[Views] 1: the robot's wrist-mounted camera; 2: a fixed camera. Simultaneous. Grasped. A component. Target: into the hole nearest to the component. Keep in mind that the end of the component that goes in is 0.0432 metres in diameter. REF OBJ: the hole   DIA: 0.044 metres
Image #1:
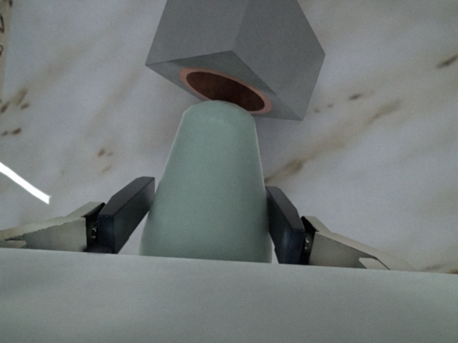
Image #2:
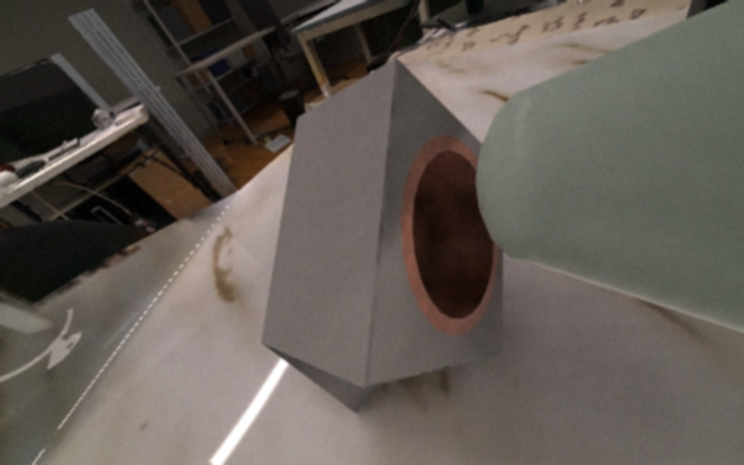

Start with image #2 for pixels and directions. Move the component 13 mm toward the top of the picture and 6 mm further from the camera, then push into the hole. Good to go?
Not yet. That move goes the wrong way. Swing the component's rear end 7 deg toward the top of the picture and 18 deg nearer to the camera, pivoting on its leading end. Shift the component 13 mm toward the bottom of the picture and 6 mm further from the camera. Then slide it straight in.
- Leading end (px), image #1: (221, 100)
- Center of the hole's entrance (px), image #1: (225, 94)
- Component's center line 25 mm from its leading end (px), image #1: (216, 152)
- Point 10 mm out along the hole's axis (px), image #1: (219, 111)
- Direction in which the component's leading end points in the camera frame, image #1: [0.11, -0.96, -0.25]
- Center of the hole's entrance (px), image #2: (461, 233)
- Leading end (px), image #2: (476, 180)
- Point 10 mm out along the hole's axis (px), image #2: (499, 231)
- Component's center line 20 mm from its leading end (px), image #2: (582, 175)
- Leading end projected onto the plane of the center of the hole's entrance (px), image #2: (444, 186)
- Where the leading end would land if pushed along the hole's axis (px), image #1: (227, 84)
